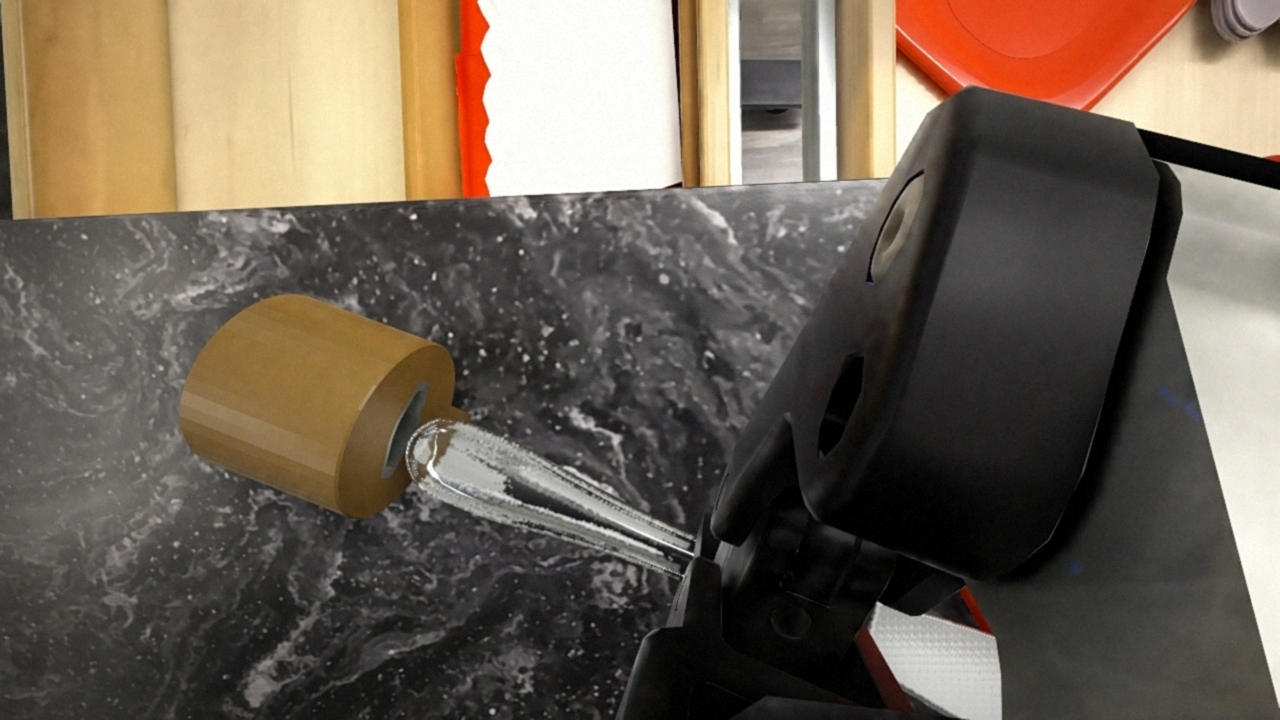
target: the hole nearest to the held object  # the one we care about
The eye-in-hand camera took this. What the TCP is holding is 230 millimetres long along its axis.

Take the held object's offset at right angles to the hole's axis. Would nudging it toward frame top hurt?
No
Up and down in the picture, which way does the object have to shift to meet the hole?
Up
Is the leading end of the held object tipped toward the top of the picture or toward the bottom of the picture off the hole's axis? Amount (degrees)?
1.3° up
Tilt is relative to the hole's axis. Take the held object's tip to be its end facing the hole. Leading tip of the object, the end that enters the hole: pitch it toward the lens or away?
Toward the lens
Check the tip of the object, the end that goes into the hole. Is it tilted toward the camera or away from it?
Away from it
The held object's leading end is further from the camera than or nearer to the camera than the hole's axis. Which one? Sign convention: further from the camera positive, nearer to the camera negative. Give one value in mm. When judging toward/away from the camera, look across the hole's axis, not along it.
1.8
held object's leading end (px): (410, 441)
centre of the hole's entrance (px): (405, 429)
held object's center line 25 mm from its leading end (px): (496, 477)
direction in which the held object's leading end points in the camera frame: [-0.93, -0.33, 0.16]
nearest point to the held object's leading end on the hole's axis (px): (412, 431)
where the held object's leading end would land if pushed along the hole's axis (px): (403, 439)
